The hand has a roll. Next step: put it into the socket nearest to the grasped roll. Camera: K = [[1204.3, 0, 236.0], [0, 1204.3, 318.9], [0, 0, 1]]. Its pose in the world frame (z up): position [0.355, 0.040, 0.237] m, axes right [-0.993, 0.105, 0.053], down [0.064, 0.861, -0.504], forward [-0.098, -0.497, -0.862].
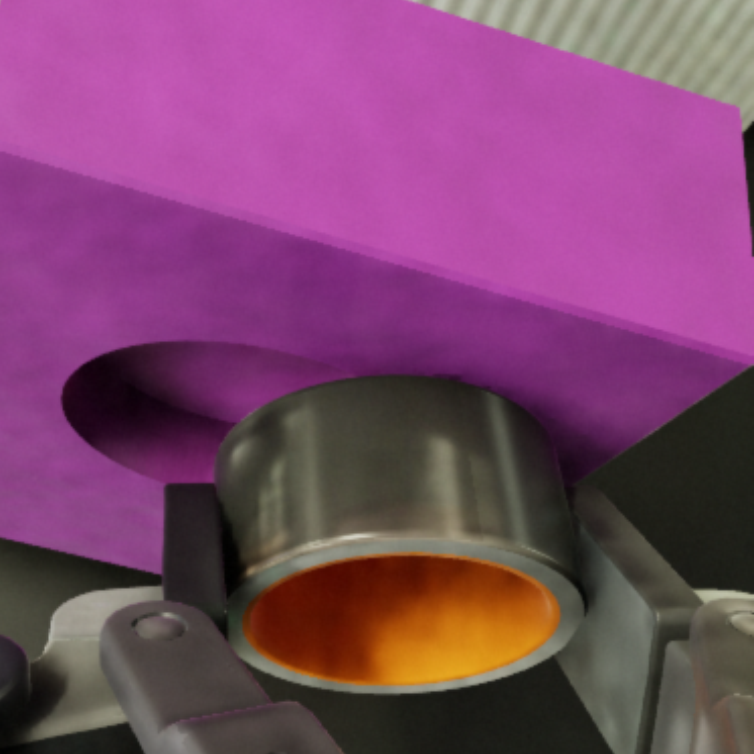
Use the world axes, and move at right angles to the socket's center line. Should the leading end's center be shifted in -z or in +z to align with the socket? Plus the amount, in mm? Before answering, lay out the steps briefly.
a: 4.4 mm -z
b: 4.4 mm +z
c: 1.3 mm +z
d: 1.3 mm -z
Move right ≈ -20.3 mm, along [-0.97, 0.25, 0.05]
Move away from the camera ≈ 3.4 mm, along [-0.05, 0.01, -1.00]
z: -20.3 × 0.05 + 3.4 × -1.0 = -4.4 mm
Answer: a
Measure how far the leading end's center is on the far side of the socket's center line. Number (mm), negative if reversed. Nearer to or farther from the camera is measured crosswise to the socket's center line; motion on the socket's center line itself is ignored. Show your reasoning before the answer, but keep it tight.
Leading end at [382, 470], socket at [241, 432]
Gap along the axis ≈ 4.4 mm
Pushed straight in, it lands at [385, 441]
Its miss has a component of 10.4 px towards the camera
Scale that way ≈ 3.04 px/mm
Offset = 10.4 / 3.04 = 3.4 mm
Answer: -3.4
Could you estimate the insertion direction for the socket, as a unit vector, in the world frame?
[-0.25, -0.97, 0.00]
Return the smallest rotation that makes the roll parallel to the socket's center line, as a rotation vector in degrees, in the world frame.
[-8, 2, -7]
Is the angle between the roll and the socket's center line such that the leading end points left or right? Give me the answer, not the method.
Left
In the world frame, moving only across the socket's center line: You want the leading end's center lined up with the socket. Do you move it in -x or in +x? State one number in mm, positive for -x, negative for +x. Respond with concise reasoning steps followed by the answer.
Move right ≈ -20.3 mm, along [-0.97, 0.25, 0.05]
Move away from the camera ≈ 3.4 mm, along [-0.05, 0.01, -1.00]
x: -20.3 × -0.97 + 3.4 × -0.05 = 19.5 mm
Answer: -19.5
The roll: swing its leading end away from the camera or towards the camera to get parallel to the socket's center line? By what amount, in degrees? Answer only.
Towards, 8 deg
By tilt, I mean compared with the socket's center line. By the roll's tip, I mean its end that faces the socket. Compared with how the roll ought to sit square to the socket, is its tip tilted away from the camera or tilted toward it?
Away from the camera
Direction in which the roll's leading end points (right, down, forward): [0.01, -0.78, 0.62]
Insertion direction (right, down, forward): [0.14, -0.85, 0.51]
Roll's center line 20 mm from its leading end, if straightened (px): [369, 611]
